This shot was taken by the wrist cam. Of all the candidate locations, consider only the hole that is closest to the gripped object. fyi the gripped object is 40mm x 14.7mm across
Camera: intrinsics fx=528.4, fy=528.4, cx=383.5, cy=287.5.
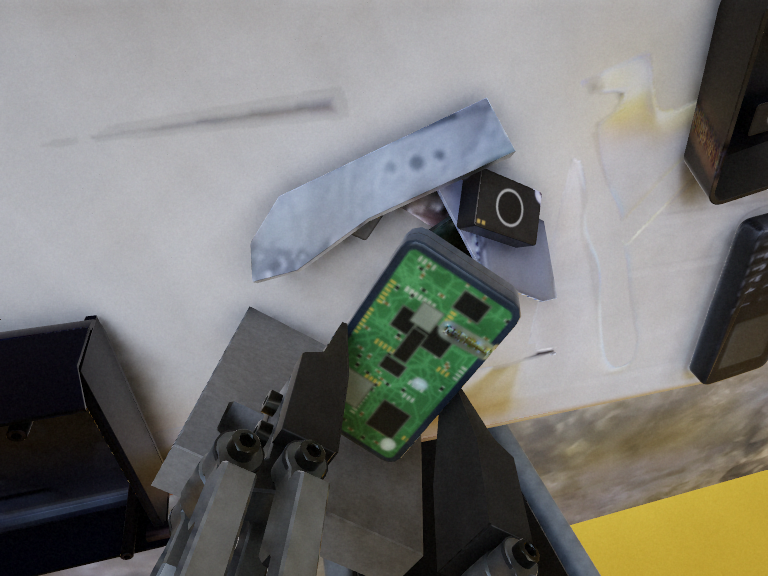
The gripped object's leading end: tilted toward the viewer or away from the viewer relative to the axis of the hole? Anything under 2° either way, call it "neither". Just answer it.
neither

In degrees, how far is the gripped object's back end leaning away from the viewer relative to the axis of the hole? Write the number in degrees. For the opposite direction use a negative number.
0

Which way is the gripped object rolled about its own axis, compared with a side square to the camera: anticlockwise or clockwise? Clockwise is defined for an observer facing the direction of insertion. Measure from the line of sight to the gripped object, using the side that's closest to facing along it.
anticlockwise

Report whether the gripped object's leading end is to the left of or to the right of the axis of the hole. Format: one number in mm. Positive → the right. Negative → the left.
16.9

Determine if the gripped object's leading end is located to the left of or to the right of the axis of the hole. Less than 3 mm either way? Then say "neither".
right

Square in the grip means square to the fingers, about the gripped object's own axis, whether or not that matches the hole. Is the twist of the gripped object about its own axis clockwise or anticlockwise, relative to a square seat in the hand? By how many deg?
10° clockwise

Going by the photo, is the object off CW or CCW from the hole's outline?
It's off 9° CW.

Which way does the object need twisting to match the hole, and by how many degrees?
Counterclockwise, 9°

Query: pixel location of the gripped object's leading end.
(348, 424)

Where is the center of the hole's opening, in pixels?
(277, 439)

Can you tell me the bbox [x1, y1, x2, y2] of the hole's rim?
[215, 399, 331, 480]

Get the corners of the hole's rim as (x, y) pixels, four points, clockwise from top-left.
(230, 399), (331, 446), (325, 480), (215, 430)

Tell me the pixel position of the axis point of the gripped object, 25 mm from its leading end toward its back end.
(385, 375)

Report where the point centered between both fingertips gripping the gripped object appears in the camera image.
(393, 359)

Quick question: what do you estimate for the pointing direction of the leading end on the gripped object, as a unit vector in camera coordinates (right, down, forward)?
[-0.52, 0.75, 0.42]

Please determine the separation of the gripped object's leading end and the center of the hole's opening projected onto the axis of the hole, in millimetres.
19.7

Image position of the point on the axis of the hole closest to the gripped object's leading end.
(302, 402)

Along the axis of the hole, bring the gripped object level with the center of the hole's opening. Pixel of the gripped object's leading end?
(321, 458)
